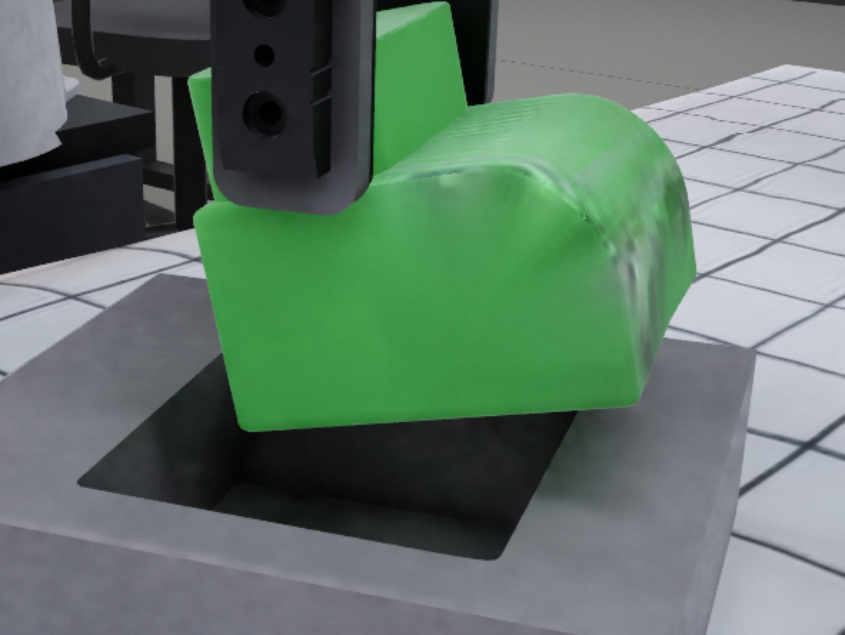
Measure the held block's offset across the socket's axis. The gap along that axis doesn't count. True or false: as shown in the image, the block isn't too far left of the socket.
True

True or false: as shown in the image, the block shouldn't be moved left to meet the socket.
False

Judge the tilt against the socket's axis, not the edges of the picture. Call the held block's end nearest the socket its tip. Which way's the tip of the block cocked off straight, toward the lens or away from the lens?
Toward

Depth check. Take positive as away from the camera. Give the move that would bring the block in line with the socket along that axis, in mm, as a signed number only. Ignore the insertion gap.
-9

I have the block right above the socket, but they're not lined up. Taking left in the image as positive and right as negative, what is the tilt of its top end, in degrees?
12.6°

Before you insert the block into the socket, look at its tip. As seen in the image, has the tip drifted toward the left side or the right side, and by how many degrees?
The right side, 12.6 degrees
